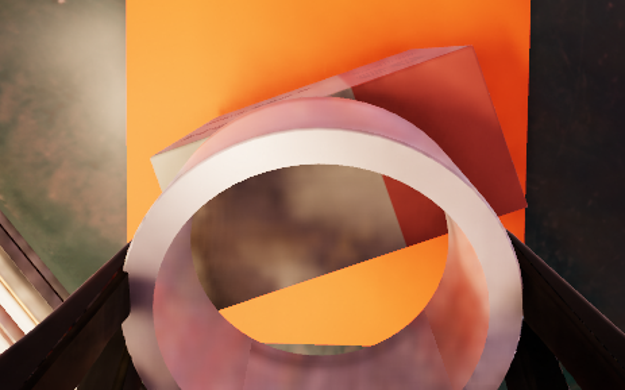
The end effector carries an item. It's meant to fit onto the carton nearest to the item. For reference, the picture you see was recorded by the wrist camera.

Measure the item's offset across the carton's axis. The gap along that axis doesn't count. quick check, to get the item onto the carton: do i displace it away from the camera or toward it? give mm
toward the camera, 15 mm
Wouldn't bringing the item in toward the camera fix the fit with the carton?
Yes
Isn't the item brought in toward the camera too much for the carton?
No
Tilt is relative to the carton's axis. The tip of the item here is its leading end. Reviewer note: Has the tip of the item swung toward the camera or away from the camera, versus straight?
The tip has swung 8° toward the camera.
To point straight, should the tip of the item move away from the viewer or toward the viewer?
away
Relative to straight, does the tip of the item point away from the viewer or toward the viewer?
toward
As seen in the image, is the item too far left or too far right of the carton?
Too far left
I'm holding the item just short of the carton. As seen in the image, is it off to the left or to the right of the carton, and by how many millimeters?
To the left, 7 mm
